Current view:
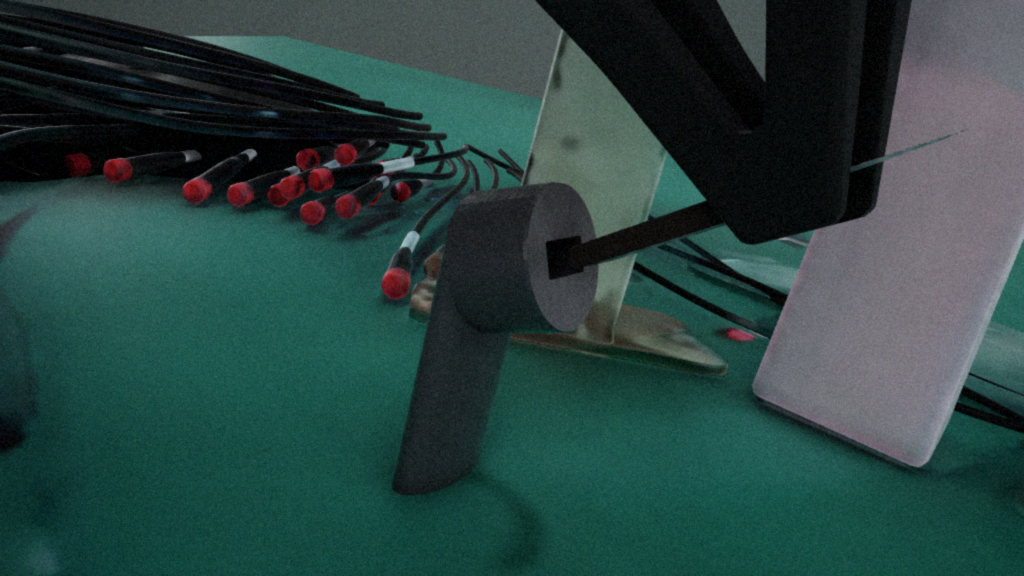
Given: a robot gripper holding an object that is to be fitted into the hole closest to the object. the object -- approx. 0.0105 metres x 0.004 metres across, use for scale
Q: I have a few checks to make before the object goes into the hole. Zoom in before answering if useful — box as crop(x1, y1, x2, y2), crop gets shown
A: crop(520, 80, 800, 360)
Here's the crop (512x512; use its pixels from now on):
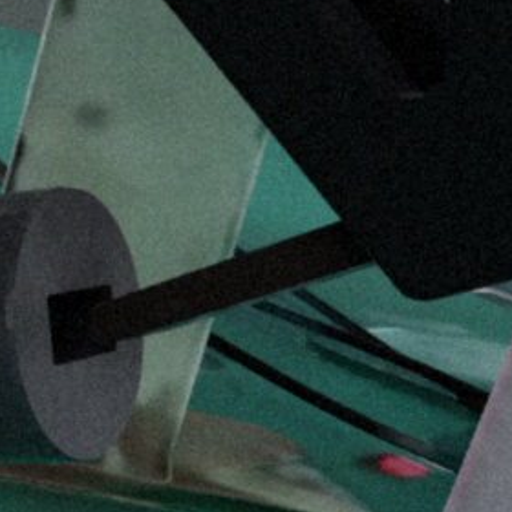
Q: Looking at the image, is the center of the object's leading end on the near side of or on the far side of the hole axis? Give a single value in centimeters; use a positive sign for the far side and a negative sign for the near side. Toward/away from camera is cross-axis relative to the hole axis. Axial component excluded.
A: 0.05
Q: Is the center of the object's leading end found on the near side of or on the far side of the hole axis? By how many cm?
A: far side, 0.05 cm
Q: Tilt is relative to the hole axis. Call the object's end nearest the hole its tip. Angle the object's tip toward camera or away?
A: toward
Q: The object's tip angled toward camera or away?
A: away
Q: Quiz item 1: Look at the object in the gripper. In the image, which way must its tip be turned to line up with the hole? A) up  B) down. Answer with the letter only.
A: A
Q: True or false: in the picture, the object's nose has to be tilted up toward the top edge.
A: True
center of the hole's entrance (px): (83, 323)
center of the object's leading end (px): (120, 321)
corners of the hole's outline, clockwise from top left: (46, 295), (110, 284), (117, 350), (53, 366)
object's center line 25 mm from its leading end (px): (342, 249)
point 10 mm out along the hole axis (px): (177, 318)
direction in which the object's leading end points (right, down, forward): [-0.69, 0.22, 0.68]
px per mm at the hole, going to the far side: 4.9
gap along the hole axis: 0.38 cm
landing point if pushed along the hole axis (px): (85, 324)
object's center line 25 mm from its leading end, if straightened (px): (375, 305)
